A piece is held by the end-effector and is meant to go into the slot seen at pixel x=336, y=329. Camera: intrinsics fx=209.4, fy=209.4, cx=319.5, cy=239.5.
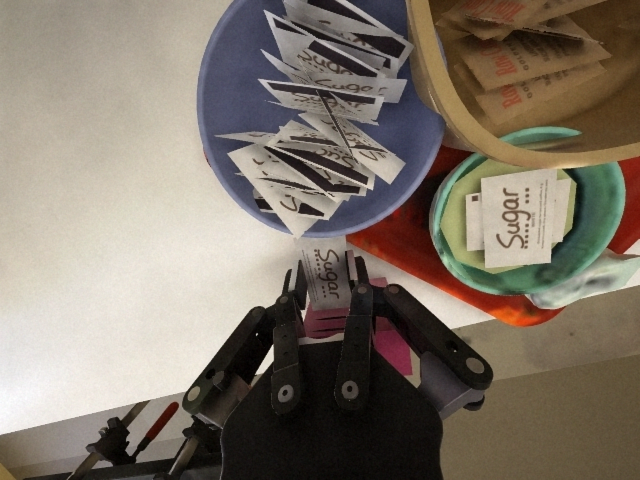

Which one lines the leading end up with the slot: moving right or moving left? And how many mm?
0.5 mm right

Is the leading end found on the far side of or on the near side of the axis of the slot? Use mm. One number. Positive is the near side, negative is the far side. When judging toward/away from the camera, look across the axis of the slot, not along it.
-22.8

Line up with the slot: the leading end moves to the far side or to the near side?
Near side

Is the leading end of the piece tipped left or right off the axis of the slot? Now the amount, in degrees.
1 degree left

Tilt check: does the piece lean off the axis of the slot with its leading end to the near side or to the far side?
Near side

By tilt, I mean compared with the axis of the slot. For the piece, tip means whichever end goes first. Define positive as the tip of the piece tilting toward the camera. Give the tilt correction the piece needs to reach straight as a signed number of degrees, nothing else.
-7
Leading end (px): (332, 308)
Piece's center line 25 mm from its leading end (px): (326, 280)
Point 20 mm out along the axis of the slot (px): (332, 304)
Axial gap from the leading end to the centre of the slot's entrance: 3.0 mm
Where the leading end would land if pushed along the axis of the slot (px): (332, 311)
